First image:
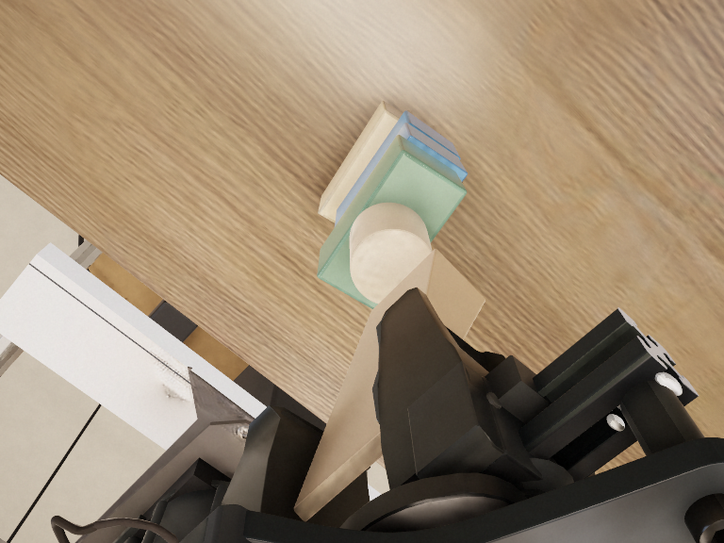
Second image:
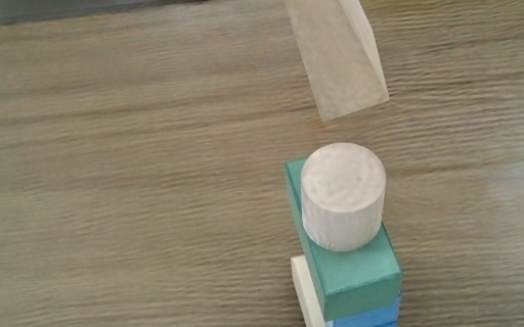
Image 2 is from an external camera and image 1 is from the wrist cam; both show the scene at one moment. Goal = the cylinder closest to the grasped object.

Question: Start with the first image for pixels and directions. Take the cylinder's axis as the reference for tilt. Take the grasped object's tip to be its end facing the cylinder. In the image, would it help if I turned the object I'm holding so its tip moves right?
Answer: No
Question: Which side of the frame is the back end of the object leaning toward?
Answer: Left
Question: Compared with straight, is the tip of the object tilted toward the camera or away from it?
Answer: The tip is tilted 10.5° away from the camera.
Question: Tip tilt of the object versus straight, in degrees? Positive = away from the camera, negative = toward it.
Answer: +10.5°
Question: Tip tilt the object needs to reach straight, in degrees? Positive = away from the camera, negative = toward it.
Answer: -10.5°
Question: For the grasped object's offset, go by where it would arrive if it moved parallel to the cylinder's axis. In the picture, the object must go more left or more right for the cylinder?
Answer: More left
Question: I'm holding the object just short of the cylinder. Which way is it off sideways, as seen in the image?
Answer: Right.
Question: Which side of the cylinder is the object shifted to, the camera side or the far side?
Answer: The camera side, 4.5 mm.
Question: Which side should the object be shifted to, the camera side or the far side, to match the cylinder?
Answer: The far side, 4.5 mm.
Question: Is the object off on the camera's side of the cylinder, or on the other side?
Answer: the camera's side
